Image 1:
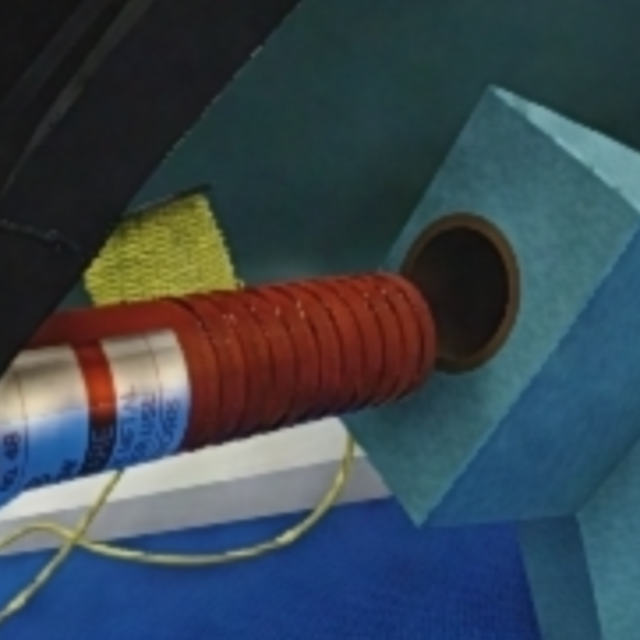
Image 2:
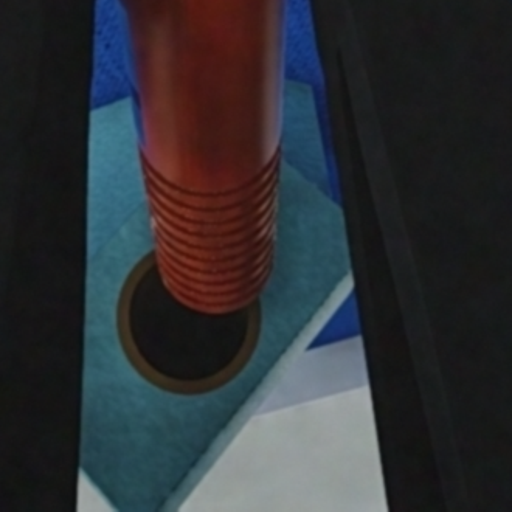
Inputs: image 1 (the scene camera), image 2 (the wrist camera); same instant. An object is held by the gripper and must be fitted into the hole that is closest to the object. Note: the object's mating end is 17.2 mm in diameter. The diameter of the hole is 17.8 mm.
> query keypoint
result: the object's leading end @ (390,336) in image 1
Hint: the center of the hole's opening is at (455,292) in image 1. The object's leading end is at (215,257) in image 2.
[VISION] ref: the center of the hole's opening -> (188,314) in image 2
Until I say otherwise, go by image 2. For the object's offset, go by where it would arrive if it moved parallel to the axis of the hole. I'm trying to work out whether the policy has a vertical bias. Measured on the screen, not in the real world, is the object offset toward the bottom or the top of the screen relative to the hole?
Top

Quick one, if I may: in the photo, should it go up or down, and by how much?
Down, 6.3 mm

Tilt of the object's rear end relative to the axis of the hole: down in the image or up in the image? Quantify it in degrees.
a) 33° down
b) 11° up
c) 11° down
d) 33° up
b

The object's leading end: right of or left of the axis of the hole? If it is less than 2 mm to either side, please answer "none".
Right

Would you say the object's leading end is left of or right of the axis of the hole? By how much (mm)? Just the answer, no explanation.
Right, 4.3 mm

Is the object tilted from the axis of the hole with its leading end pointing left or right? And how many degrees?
0°
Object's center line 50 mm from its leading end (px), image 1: (50,398)
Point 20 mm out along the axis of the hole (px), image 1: (350,274)
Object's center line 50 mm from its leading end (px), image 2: (205,56)
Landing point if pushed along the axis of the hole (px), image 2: (216,270)
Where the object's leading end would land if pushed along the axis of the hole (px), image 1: (431,341)

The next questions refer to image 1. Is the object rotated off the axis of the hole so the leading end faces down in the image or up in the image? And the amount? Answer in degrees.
Up, 11°

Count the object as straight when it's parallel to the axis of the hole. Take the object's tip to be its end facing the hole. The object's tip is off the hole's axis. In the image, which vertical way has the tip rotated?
Up
